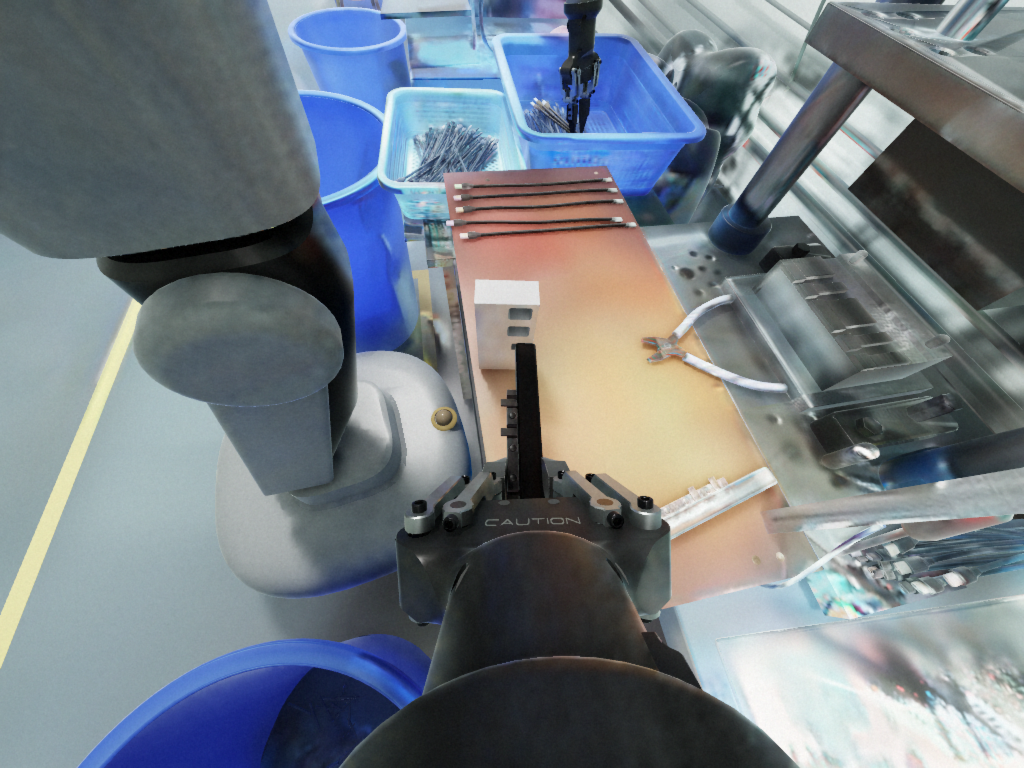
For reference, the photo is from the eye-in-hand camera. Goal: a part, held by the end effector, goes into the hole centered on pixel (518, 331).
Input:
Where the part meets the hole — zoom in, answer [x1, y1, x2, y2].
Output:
[460, 290, 580, 410]
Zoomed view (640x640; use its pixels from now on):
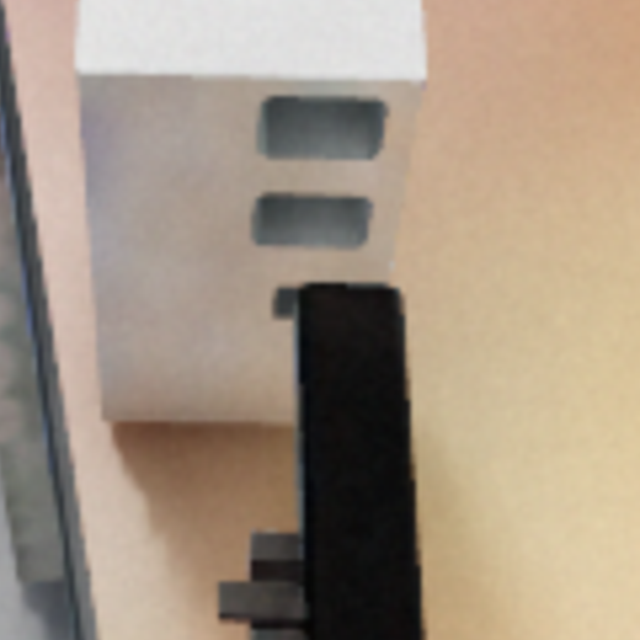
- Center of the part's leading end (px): x=346, y=299
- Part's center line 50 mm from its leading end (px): x=359, y=587
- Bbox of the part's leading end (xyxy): [294, 274, 401, 323]
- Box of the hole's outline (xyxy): [250, 193, 374, 249]
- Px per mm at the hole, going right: 6.1
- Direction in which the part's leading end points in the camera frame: [-0.01, -0.85, 0.52]
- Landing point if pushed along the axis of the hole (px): x=342, y=179
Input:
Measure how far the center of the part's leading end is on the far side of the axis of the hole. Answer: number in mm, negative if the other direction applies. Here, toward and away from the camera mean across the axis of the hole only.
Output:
-10.8
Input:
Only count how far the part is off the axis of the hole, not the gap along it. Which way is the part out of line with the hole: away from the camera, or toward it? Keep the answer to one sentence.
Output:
It is out of line toward the camera.
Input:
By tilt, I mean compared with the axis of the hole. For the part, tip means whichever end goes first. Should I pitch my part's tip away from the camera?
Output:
No.
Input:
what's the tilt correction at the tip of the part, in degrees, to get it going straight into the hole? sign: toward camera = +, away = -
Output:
+3°
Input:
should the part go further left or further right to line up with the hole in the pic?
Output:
further left
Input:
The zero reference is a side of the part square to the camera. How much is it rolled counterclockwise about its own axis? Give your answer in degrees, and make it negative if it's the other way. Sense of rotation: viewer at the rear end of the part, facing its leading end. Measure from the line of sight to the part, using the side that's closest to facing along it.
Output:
-8
